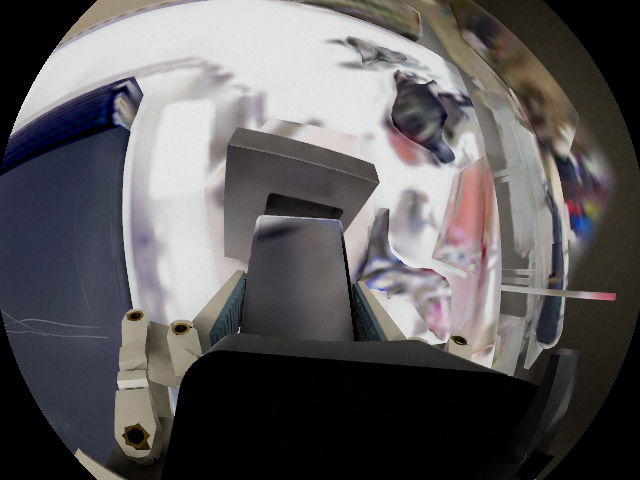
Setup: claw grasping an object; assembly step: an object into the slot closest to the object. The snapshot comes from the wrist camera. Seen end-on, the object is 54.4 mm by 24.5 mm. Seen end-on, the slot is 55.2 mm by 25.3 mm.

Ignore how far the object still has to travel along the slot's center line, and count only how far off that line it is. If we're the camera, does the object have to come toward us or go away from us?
away from us

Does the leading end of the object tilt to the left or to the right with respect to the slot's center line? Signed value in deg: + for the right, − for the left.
-1

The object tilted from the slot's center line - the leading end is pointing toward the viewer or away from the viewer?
Away

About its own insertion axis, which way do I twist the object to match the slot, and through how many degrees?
Clockwise, through 12 degrees.

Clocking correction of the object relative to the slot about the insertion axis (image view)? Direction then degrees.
CW 12 deg

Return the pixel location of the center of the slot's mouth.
(303, 212)

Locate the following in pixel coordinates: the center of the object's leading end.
(298, 228)

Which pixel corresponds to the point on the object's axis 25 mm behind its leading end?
(298, 259)

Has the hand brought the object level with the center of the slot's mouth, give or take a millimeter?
No

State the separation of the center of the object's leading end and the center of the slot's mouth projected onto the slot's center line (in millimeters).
17.6

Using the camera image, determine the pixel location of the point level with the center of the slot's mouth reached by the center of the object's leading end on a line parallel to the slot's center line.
(299, 209)

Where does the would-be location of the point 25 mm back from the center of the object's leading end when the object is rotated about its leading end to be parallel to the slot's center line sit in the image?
(297, 261)

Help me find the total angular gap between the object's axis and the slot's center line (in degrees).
5
